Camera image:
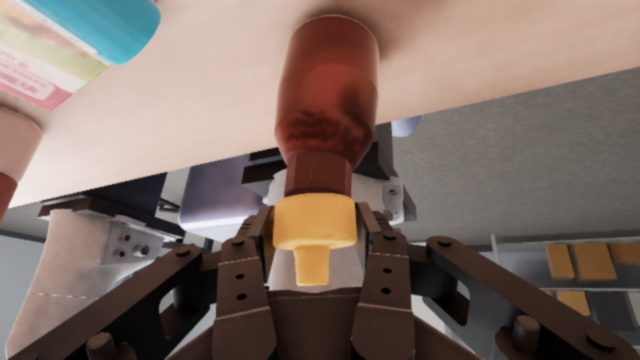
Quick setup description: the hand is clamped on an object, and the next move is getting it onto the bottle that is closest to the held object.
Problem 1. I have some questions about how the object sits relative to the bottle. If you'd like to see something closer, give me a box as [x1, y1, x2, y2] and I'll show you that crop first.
[220, 150, 390, 320]
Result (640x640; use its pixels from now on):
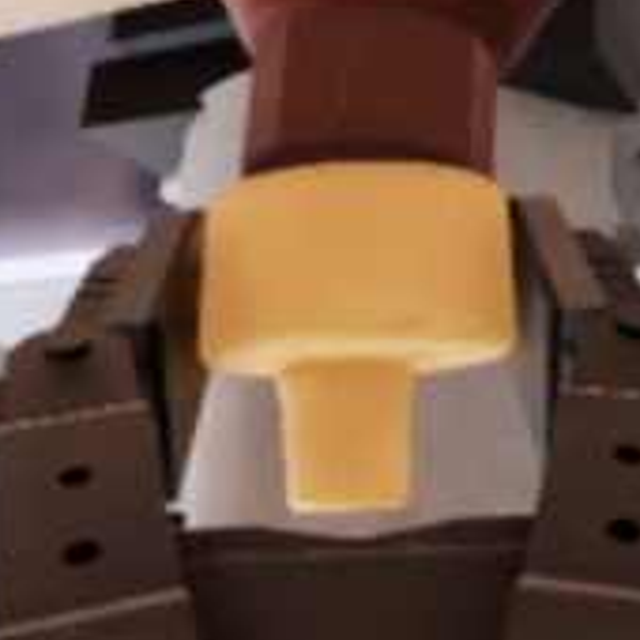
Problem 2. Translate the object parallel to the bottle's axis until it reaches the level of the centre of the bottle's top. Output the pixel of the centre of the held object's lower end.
(359, 175)
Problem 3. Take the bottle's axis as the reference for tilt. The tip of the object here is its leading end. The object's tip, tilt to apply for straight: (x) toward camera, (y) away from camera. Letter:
y
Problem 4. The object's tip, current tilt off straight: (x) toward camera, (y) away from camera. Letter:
x
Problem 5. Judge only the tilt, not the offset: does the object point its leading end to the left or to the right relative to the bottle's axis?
Left
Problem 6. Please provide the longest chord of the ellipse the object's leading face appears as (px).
297 px
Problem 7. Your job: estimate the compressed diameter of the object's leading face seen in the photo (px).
75 px
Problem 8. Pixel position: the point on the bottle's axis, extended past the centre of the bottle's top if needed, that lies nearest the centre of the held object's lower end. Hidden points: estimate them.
(363, 209)
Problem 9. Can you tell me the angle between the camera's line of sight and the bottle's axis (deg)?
70 degrees
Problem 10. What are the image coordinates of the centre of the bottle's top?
(365, 184)
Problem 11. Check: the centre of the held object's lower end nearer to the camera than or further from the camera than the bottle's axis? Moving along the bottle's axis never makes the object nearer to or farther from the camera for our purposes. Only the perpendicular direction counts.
Nearer
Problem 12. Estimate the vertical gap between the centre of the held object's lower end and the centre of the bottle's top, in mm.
3.5 mm
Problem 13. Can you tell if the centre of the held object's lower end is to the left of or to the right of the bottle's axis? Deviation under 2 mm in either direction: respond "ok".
ok
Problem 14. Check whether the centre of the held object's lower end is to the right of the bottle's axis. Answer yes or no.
No
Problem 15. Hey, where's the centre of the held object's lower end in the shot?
(357, 200)
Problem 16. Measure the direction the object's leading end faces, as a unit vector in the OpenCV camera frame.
[-0.04, -0.95, 0.32]
